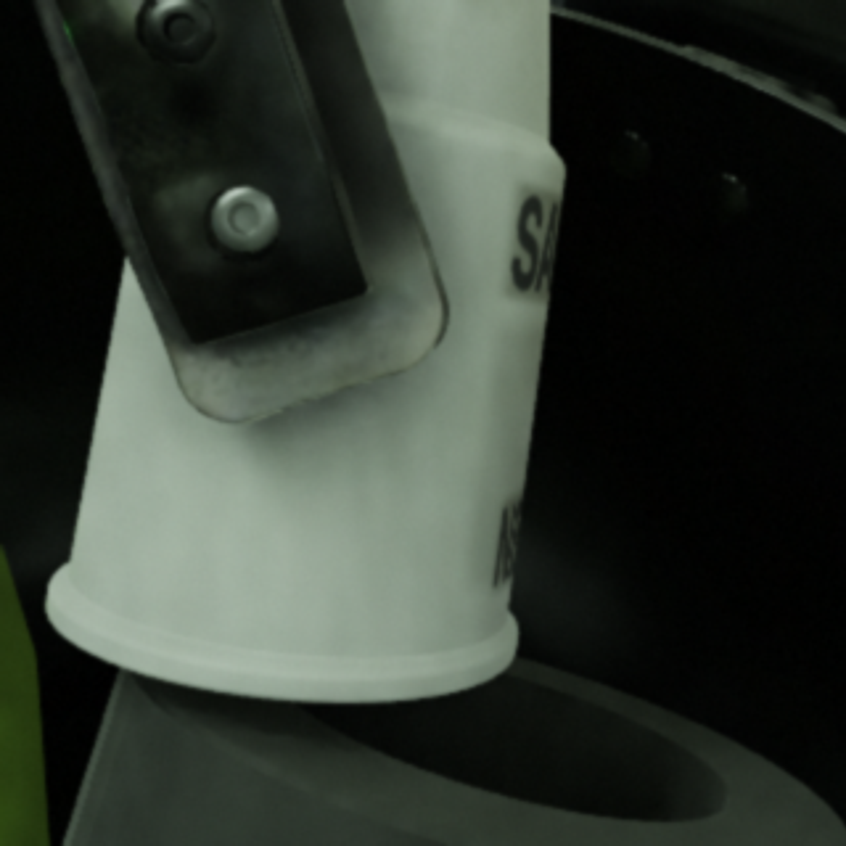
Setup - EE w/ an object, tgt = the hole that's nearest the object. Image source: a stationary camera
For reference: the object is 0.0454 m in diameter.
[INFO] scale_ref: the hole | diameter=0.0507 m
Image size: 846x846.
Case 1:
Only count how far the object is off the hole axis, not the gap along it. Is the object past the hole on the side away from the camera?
No

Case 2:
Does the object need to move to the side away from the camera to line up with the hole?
Yes

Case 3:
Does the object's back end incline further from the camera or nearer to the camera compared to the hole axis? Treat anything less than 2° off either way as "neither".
Nearer

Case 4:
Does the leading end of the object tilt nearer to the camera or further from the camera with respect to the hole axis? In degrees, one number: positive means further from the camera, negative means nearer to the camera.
6

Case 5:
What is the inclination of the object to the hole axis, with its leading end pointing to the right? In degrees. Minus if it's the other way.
8

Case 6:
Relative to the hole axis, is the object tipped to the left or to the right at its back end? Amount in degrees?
8° left

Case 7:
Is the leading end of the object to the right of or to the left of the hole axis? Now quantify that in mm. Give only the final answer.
24 mm left

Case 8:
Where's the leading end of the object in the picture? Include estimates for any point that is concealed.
(293, 621)

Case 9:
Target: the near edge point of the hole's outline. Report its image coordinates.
(510, 797)

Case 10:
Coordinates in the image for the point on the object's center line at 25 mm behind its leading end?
(330, 380)

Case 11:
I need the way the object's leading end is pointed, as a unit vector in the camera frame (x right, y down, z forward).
[-0.18, 0.98, 0.10]

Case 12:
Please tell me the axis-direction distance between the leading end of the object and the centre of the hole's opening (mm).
6

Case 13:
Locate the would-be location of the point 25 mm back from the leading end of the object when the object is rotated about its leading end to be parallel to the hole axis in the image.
(368, 387)

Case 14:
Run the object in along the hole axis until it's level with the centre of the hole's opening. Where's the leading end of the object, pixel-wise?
(275, 675)
